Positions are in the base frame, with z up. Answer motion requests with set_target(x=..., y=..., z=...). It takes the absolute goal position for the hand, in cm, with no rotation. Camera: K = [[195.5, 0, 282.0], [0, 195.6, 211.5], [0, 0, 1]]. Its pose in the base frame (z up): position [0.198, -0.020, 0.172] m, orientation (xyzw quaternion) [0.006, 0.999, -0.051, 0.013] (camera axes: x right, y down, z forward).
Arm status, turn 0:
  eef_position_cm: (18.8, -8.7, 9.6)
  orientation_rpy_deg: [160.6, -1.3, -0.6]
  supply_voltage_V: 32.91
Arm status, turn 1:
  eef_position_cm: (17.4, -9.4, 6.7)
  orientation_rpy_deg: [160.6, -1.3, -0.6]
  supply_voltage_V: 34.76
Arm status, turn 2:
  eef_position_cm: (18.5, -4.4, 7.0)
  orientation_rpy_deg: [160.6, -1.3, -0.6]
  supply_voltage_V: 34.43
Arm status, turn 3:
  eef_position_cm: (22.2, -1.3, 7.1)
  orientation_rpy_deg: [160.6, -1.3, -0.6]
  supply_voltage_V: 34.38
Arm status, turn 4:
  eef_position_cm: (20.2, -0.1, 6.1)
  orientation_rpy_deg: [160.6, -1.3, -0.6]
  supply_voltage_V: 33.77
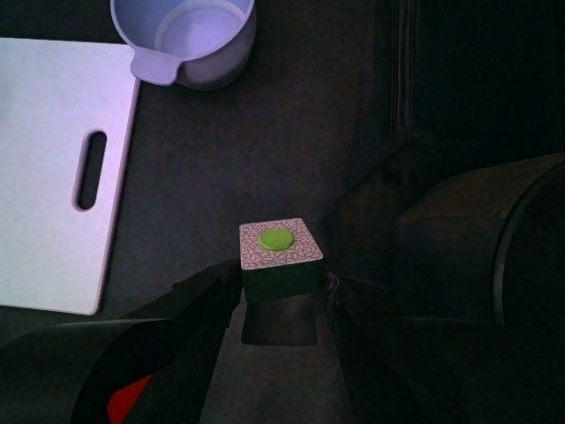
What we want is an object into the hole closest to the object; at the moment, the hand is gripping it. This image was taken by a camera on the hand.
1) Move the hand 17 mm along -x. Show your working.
Now at (20.2, -0.1, 6.1)
Move by (-1.7, 0.0, 0.0)
x: 20.2 - 1.7 = 18.5
y: -0.1 + 0.0 = -0.1
z: 6.1 + 0.0 = 6.1
Answer: set_target(x=18.5, y=-0.1, z=6.1)

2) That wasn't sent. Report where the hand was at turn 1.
(17.4, -9.4, 6.7)

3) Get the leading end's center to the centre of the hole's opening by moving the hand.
set_target(x=20.2, y=2.5, z=4.7)
